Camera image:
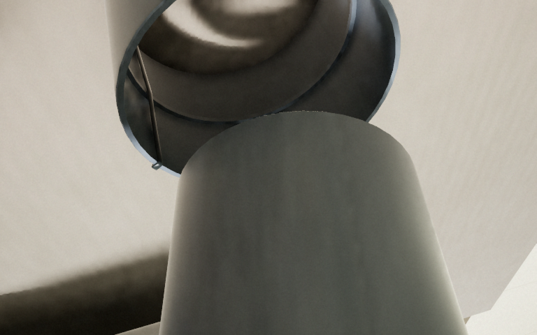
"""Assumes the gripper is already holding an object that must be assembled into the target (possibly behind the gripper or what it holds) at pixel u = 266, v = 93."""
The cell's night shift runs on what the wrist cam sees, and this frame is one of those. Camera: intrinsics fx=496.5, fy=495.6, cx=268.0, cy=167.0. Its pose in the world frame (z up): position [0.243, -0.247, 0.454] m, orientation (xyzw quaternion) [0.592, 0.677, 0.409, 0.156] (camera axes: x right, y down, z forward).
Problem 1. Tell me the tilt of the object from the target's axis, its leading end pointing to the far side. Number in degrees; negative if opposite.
7

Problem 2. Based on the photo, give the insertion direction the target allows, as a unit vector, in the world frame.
[0.00, 0.00, -1.00]

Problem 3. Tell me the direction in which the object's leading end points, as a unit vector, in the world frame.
[-0.01, 0.25, -0.97]

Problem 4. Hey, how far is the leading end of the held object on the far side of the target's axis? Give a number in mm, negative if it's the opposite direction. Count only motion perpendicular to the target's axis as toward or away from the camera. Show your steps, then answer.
Leading end at (297, 198), target at (266, 93)
Gap along the axis ≈ 30.4 mm
Pushed straight in, it lands at (269, 128)
Its miss has a component of 32.9 px to the far side
Scale that way ≈ 2.17 px/mm
Offset = 32.9 / 2.17 = 15.2 mm
So: 15.2

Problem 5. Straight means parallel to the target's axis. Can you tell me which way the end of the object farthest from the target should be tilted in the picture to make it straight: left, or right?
Right

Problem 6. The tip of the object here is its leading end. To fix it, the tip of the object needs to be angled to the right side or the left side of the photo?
It needs to be angled to the left side.

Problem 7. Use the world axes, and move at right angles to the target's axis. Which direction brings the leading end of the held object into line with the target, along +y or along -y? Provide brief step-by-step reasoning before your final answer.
Move right ≈ 3.3 mm, along [-0.51, 0.86, 0.00]
Move to the far side ≈ -15.2 mm, along [0.86, 0.51, 0.00]
y: 3.3 × 0.86 + -15.2 × 0.51 = -4.9 mm
So: -y

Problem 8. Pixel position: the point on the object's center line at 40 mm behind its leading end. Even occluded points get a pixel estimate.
(308, 325)

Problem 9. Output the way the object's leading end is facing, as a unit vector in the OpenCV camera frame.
[-0.03, -0.73, 0.68]

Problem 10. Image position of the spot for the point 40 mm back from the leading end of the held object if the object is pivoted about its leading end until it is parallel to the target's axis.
(346, 323)
